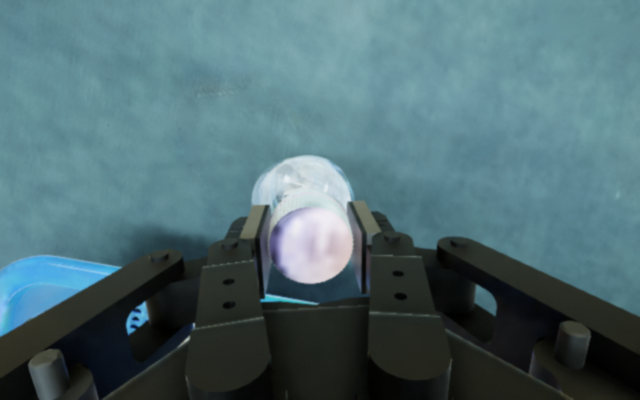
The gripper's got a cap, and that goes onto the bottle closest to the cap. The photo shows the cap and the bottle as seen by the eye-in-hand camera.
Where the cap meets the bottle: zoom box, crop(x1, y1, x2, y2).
crop(260, 170, 390, 300)
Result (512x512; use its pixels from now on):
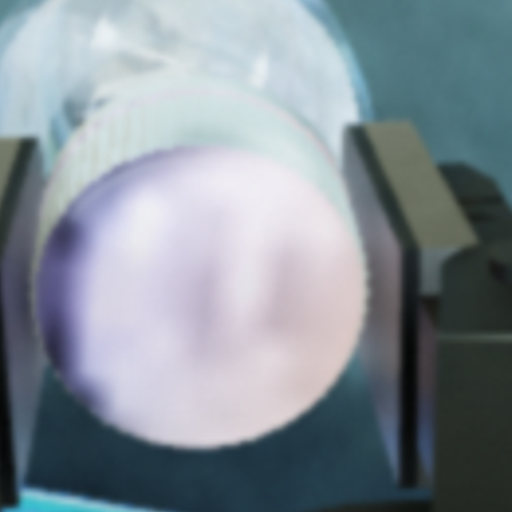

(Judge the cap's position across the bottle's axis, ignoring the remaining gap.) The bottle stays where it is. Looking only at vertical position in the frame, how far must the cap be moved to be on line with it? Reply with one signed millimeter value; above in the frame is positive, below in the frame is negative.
+2 mm

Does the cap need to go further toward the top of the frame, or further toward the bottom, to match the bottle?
Further toward the top

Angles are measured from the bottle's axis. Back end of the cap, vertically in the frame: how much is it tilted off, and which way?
10°, down

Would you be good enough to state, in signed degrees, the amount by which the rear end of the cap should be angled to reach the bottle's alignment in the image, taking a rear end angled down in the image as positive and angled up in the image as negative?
-10°
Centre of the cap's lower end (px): (196, 222)
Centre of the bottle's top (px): (169, 200)
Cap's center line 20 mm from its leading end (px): (200, 302)
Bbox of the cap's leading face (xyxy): [42, 75, 348, 361]
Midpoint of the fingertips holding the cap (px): (196, 239)
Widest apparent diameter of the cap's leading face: 307 px
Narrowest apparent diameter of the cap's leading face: 285 px
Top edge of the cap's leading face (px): (196, 75)
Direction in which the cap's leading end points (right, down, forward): [-0.05, -0.30, 0.95]
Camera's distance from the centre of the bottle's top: 15.8 cm

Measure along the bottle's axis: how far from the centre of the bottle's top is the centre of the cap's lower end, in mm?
Hard to tell from nearly end-on: probably 1 to 18 mm. A look from the side would settle it.
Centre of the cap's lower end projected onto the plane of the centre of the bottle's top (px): (196, 216)
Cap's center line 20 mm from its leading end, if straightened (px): (197, 265)
